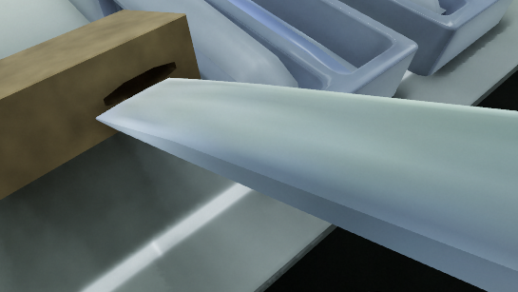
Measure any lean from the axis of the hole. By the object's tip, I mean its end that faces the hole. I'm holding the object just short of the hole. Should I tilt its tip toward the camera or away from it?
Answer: Toward the camera.
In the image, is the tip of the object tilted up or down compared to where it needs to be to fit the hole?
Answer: down
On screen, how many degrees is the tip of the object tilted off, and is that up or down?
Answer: 6°, down
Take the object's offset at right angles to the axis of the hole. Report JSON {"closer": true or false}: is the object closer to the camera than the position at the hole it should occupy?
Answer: {"closer": true}
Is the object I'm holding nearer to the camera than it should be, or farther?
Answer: It's nearer than it should be.
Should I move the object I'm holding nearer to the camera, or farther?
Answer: I should move it farther.
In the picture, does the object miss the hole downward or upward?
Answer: It misses downward in the picture.
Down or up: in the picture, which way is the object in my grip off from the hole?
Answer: down
